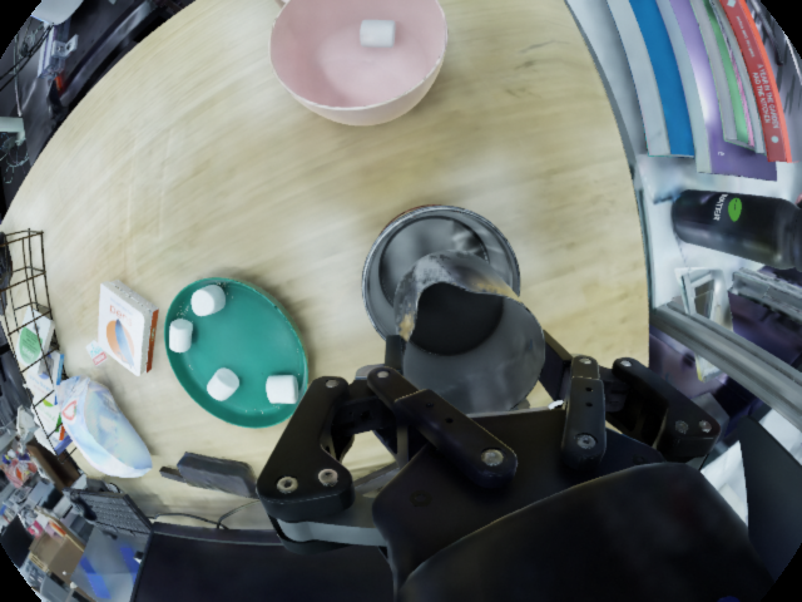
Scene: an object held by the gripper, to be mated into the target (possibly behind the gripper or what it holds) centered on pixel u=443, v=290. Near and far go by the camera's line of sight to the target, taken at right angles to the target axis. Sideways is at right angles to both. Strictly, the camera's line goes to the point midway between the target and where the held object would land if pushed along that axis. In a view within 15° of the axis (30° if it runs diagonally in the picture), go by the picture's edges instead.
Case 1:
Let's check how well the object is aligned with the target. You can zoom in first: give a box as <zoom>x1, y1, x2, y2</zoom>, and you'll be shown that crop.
<zoom>320, 140, 600, 420</zoom>
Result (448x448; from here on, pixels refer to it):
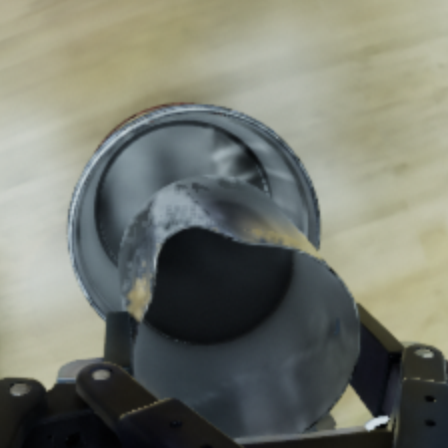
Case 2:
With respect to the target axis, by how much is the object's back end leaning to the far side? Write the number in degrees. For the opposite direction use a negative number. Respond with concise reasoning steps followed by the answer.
If it were straight, the object would be seen about 20° from end-on
It's seen about 20° from end-on
Its back end leans 20 - 20 = 0°
=> 0
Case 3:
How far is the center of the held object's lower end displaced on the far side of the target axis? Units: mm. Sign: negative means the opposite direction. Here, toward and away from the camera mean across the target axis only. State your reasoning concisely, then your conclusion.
Leading end at (208, 265), target at (198, 239)
Gap along the axis ≈ 1.6 mm
Pushed straight in, it lands at (208, 264)
Its miss has a component of 26.5 px to the far side
Scale that way ≈ 2.18 px/mm
Offset = 26.5 / 2.18 = 12.2 mm
=> 12.2
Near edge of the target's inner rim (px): (142, 124)
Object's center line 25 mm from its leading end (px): (218, 285)
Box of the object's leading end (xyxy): [118, 174, 295, 346]
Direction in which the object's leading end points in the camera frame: [0.00, -0.30, 0.95]
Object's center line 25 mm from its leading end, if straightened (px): (218, 285)
